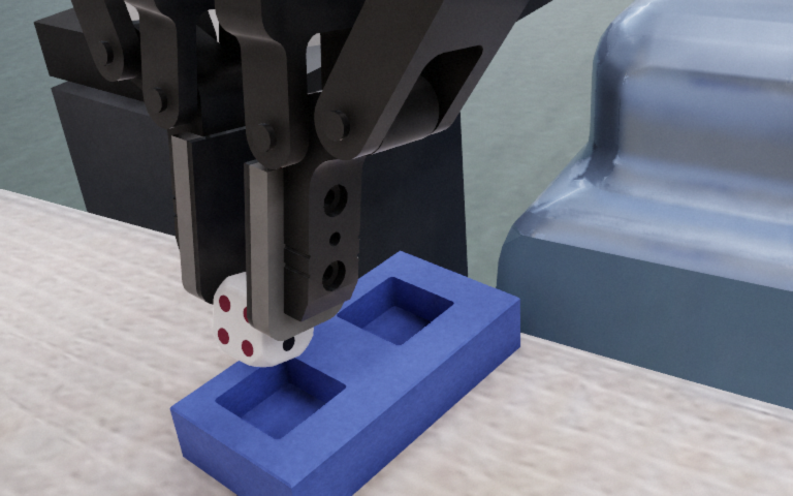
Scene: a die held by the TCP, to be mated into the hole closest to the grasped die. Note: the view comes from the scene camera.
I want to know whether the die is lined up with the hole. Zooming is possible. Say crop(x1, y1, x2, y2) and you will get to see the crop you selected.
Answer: crop(180, 236, 440, 496)
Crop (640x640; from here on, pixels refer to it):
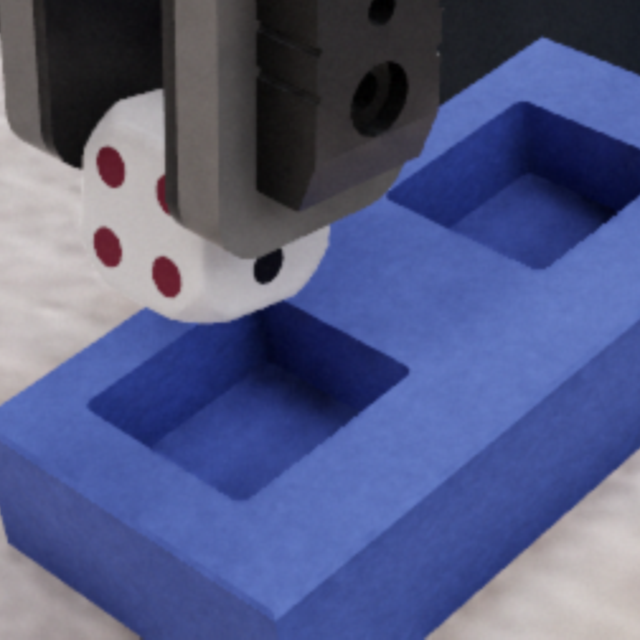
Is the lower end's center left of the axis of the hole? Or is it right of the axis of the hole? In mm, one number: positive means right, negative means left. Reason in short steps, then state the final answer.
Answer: Lower end at (202, 279), hole at (248, 388)
Gap along the axis ≈ 11.2 mm
Pushed straight in, it lands at (221, 375)
Its miss has a component of 24.0 px left
Scale that way ≈ 10.98 px/mm
Offset = 24.0 / 10.98 = 2.2 mm
=> -2.2
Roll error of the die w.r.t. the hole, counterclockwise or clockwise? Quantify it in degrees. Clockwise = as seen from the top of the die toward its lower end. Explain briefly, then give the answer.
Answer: Across its lower end, its midline runs from (135, 305) to (266, 255)
Matched to the hole, that would run from (133, 304) to (268, 256)
So it's rolled about 2° counterclockwise
=> Counterclockwise, 2°
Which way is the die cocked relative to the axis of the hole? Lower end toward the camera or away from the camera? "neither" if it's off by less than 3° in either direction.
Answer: Toward
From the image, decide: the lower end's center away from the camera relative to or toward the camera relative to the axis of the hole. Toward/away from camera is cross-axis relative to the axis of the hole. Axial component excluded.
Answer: Away
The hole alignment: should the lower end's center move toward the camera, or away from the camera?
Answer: Toward
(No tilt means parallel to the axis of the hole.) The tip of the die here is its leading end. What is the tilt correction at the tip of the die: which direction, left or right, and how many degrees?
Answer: Right, 13°
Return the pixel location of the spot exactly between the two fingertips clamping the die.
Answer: (206, 93)
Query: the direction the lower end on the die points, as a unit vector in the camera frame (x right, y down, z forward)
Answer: [-0.10, 0.94, 0.33]
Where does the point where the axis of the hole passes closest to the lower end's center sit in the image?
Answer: (230, 292)
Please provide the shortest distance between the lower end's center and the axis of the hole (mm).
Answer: 3.4 mm
